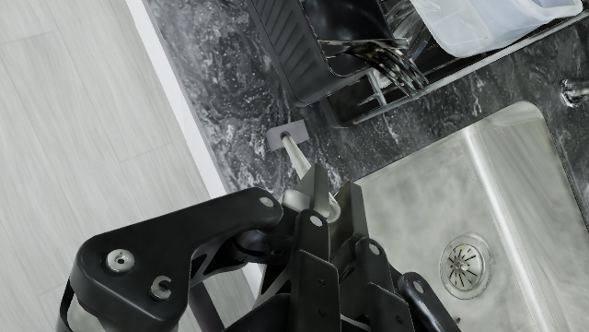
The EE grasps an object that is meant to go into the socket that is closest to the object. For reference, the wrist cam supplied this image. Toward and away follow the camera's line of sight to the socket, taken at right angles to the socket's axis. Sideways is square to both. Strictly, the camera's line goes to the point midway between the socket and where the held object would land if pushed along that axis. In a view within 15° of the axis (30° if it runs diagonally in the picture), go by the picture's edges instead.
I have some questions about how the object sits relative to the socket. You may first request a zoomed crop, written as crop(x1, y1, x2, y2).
crop(230, 90, 330, 190)
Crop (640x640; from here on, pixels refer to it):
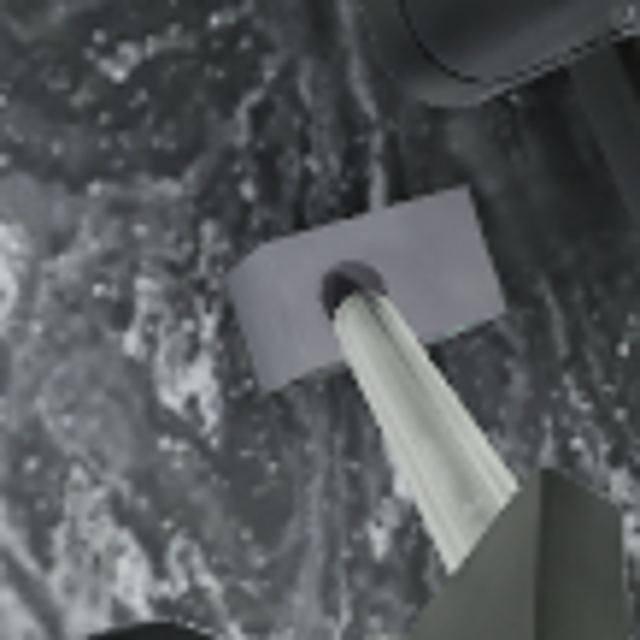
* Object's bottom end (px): (365, 323)
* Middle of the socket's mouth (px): (353, 294)
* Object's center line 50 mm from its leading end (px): (396, 375)
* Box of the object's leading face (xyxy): [334, 292, 396, 354]
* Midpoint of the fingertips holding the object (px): (592, 638)
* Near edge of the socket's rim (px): (324, 311)
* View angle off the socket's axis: 17.8°
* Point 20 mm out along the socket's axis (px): (387, 274)
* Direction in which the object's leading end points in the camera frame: [-0.10, -0.21, 0.97]
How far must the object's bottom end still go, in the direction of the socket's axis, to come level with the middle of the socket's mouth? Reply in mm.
Hard to tell from this far: probably 0 to 15 mm. A closer look would settle it.
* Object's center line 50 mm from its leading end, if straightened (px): (464, 269)
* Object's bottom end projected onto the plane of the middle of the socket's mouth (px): (347, 333)
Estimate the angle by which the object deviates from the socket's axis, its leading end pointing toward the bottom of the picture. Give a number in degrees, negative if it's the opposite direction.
-9.0
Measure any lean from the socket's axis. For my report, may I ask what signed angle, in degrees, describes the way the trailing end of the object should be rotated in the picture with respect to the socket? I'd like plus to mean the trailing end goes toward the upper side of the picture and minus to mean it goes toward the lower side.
+9.0°
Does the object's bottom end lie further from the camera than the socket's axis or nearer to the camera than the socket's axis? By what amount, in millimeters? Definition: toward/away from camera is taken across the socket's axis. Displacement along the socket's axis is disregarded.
Nearer, 4.2 mm
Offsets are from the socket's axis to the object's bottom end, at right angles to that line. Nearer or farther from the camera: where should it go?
farther
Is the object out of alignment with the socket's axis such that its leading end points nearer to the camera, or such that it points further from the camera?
Further
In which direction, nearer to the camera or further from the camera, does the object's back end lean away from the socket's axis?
Nearer
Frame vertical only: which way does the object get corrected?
Toward the top
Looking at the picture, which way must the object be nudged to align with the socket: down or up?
Up
